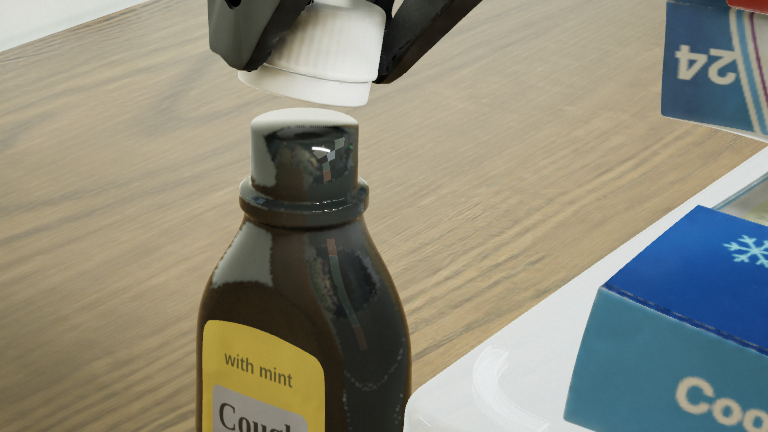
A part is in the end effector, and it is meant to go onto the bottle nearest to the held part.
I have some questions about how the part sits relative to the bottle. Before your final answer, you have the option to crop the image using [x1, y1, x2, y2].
[140, 0, 350, 210]
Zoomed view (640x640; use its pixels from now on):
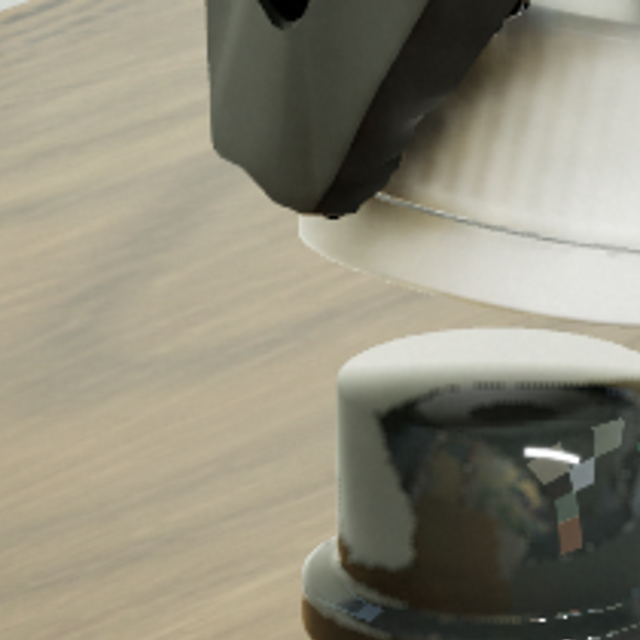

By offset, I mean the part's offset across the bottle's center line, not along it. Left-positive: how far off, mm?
0.6 mm

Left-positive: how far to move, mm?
-0.6 mm

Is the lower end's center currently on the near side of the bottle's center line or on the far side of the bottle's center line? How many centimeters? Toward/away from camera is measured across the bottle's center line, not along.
Near side, 0.08 cm

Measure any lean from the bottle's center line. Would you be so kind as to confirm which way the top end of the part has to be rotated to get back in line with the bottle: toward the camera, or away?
Toward

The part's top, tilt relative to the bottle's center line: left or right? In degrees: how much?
Right, 12°

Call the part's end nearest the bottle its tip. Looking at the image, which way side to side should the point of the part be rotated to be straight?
Right

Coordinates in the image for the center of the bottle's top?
[501, 381]

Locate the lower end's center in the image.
[493, 276]

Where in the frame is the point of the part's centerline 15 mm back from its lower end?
[537, 73]

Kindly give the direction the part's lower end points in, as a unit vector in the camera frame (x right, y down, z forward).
[-0.21, 0.95, 0.21]

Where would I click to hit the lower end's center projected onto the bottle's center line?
[502, 273]
